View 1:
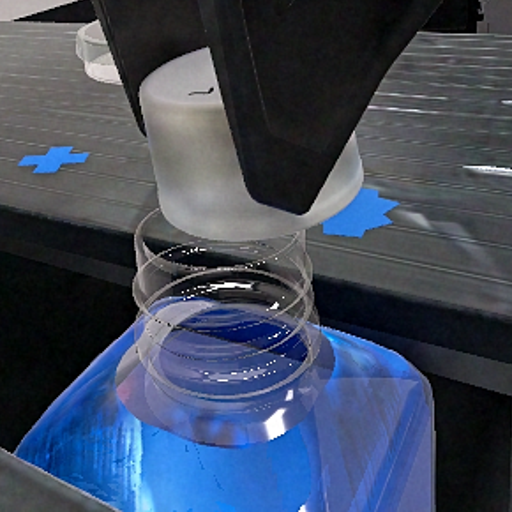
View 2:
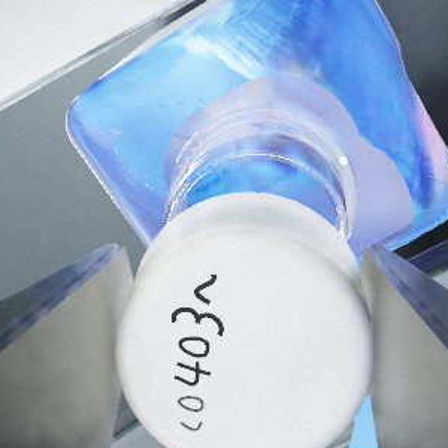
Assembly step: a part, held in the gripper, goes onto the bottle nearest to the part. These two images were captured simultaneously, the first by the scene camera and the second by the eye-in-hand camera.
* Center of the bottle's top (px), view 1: (218, 226)
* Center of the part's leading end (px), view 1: (259, 185)
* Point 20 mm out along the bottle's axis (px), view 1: (209, 131)
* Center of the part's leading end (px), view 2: (250, 305)
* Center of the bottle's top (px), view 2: (255, 241)
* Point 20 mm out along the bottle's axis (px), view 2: (251, 285)
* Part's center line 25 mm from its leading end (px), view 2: (246, 358)
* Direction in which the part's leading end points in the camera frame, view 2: [-0.05, -0.30, 0.95]
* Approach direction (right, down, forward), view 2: [-0.04, -0.41, 0.91]
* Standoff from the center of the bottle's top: 6.0 mm
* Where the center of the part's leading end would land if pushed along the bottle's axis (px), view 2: (251, 291)
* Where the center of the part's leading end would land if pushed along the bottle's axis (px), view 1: (261, 212)

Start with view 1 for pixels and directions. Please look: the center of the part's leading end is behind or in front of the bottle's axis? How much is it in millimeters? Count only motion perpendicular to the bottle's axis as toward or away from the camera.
Behind, 4.5 mm

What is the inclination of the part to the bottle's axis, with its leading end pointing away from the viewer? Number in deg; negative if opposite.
3

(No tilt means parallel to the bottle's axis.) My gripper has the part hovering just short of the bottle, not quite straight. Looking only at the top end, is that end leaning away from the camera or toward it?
Toward the camera.

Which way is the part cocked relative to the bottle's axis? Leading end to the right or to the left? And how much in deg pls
Right, 6°
